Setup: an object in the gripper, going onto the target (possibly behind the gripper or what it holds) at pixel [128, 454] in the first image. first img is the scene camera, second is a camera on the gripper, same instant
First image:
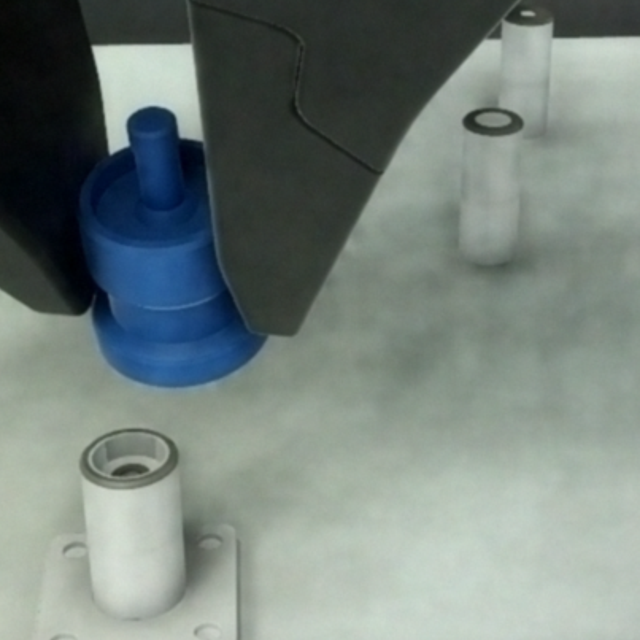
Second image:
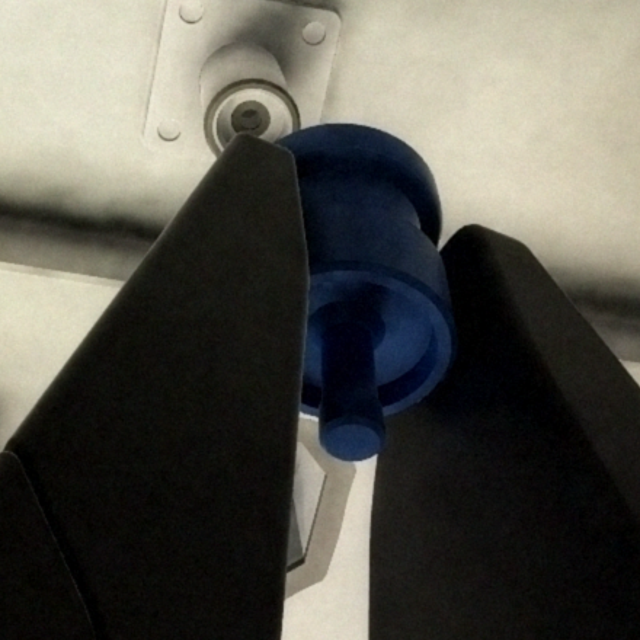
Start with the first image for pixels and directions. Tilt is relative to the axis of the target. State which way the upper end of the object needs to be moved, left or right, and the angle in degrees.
Right, 5 degrees
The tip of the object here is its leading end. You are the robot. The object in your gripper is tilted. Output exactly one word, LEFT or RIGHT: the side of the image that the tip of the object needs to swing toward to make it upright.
LEFT
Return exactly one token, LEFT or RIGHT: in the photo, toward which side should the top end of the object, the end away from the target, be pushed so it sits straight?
RIGHT
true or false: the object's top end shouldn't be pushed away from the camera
false
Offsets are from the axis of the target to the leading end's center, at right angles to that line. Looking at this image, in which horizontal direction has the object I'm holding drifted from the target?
To the right.
